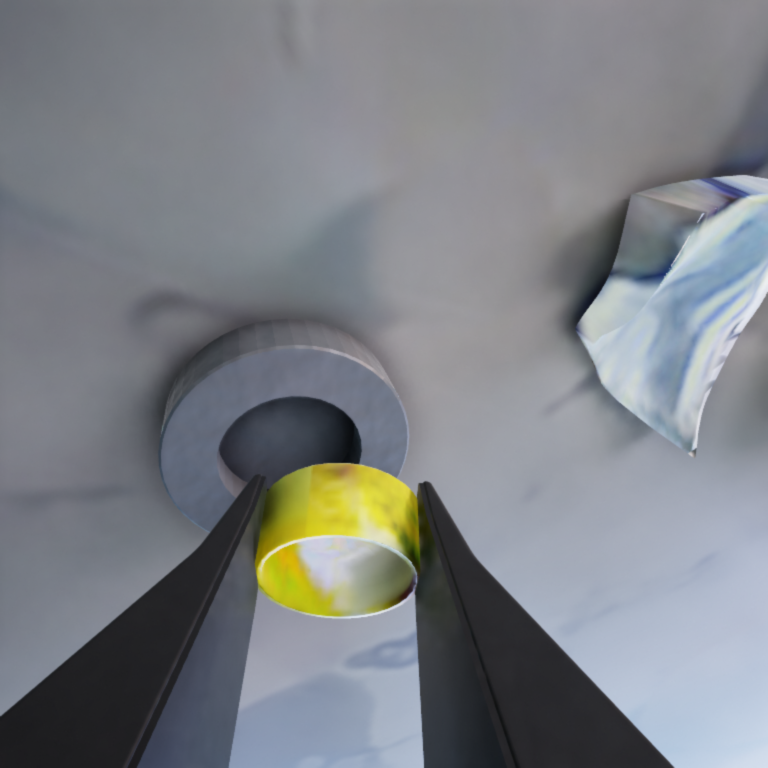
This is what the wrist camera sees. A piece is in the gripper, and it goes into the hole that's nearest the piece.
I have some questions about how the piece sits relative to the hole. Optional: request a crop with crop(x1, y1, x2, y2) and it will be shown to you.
crop(150, 290, 550, 690)
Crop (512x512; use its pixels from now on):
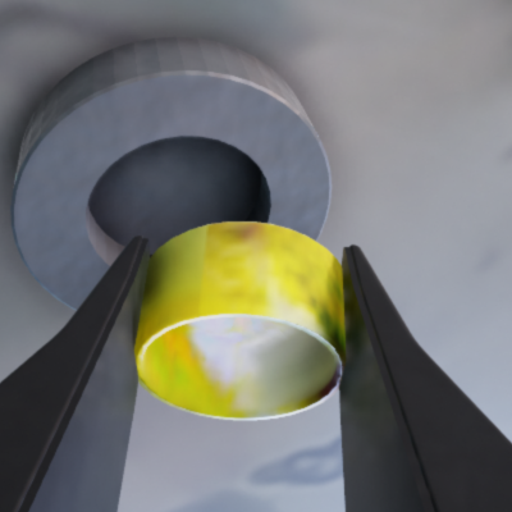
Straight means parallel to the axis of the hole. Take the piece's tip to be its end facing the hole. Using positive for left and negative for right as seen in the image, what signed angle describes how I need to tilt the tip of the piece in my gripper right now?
15°
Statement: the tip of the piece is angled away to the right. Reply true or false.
true
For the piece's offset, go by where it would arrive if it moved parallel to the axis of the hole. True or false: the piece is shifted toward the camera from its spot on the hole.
True
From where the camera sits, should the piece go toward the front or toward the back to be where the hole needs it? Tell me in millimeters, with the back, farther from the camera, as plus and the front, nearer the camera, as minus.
+2.9 mm
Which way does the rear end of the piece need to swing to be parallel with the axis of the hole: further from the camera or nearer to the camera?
nearer
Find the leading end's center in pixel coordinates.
[246, 284]
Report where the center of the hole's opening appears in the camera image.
[181, 214]
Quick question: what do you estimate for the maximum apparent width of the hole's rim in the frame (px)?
187
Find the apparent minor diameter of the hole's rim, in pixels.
145
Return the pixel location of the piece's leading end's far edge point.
[259, 338]
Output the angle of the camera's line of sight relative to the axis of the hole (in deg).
38
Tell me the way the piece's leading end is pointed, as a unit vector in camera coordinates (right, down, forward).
[0.00, -0.65, 0.76]
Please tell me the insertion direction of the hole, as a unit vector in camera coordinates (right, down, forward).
[-0.26, -0.49, 0.83]
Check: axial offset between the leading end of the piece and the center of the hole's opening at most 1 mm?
no
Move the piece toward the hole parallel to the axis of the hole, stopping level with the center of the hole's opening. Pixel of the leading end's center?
[221, 194]
